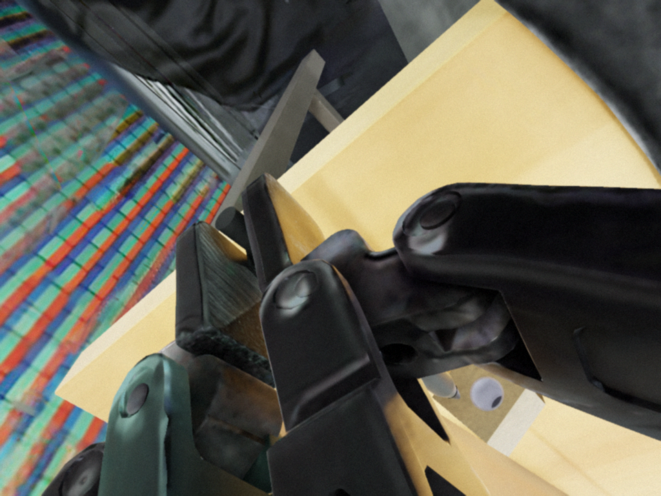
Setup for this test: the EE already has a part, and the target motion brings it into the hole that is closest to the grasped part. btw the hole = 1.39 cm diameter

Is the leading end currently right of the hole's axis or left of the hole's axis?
Left
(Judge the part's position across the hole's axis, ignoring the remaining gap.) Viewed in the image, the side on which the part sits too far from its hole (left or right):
Left
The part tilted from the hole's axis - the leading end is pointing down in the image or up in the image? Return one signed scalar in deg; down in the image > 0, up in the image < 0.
+1
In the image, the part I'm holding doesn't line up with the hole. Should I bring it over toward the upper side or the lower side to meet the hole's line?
upper
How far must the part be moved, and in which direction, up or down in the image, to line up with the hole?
6 mm up
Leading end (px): [458, 396]
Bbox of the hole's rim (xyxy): [471, 378, 502, 409]
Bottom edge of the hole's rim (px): [489, 408]
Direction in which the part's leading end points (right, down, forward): [0.56, 0.50, 0.66]
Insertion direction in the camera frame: [0.56, 0.49, 0.67]
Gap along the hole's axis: 21 mm
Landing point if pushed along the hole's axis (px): [474, 408]
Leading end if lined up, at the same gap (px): [470, 380]
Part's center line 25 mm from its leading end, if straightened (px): [434, 379]
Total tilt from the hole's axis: 1 degree
